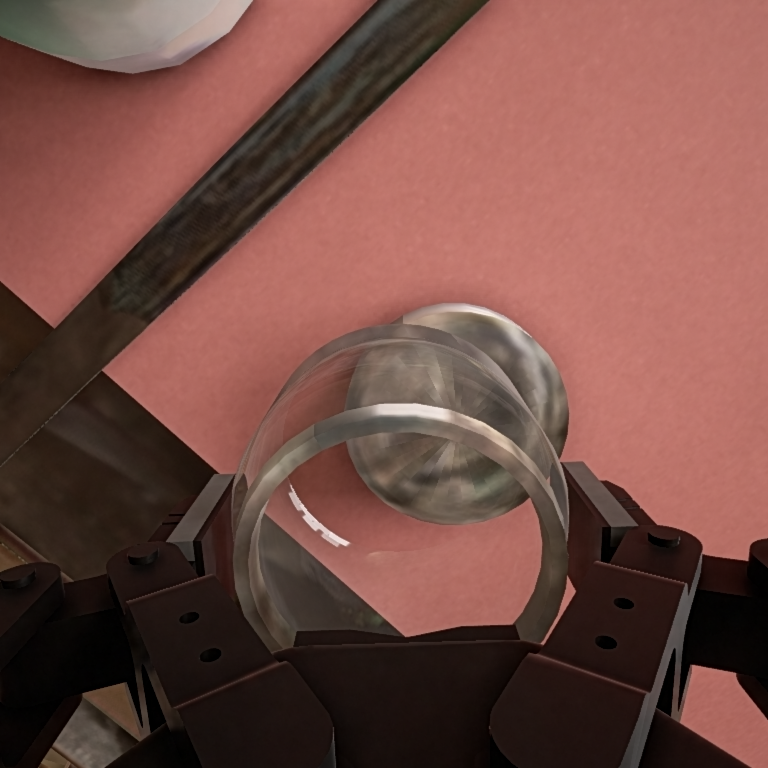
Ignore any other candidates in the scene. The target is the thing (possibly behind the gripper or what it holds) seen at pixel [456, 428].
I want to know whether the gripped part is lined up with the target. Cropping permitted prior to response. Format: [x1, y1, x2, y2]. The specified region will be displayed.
[260, 280, 600, 620]
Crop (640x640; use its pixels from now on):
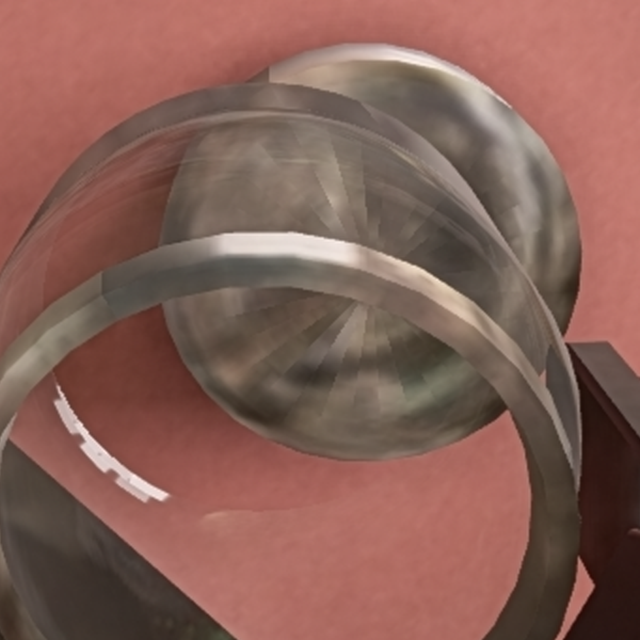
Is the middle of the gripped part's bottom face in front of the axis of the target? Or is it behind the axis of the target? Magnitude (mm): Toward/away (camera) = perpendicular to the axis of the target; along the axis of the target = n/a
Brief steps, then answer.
Leading end at x=260, y=318, target at x=370, y=280
Gap along the axis ≈ 7.1 mm
Pushed straight on, it lands at x=260, y=303
Its miss has a component of 8.9 px away from the viewer
Scale that way ≈ 5.86 px/mm
Offset = 8.9 / 5.86 = 1.5 mm
Answer: Behind, 1.5 mm
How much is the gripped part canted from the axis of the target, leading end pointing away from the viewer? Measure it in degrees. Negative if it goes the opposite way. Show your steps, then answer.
Leading end at x=260, y=318
50 mm back along its center line: x=262, y=487
If it were straight, that would be at x=259, y=478
The difference has a component of 9.6 px away from the viewer
At about 7.94 px/mm, that's 9.6 / 7.94 = 1.2 mm
Its tail end leans asin(1.2 / 50) = 1° that way, so its leading end points toward the viewer
Answer: -1
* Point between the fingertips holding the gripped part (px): x=262, y=417
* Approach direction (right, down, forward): [0.02, -0.26, 0.97]
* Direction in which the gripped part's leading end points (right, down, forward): [0.02, -0.28, 0.96]
